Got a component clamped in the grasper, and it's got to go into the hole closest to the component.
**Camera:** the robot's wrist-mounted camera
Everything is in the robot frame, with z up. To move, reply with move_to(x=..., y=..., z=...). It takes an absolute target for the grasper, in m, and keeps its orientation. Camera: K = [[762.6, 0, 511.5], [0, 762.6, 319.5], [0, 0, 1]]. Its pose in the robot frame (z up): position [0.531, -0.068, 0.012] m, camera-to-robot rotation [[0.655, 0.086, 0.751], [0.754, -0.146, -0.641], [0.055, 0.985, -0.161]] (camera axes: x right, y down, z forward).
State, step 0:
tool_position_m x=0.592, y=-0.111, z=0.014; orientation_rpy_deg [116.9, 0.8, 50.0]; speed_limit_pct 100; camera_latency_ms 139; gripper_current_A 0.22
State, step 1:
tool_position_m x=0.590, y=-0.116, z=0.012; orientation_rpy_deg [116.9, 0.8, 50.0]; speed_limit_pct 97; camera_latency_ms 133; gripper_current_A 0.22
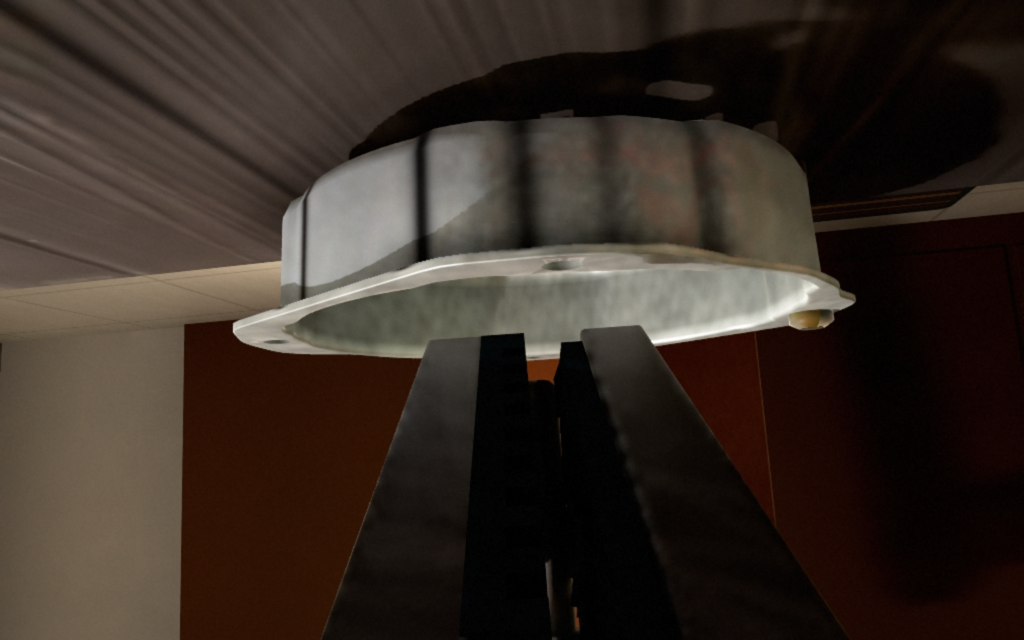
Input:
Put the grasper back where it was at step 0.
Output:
move_to(x=0.592, y=-0.111, z=0.014)
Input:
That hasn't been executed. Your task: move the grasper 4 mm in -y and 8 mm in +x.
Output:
move_to(x=0.598, y=-0.120, z=0.012)
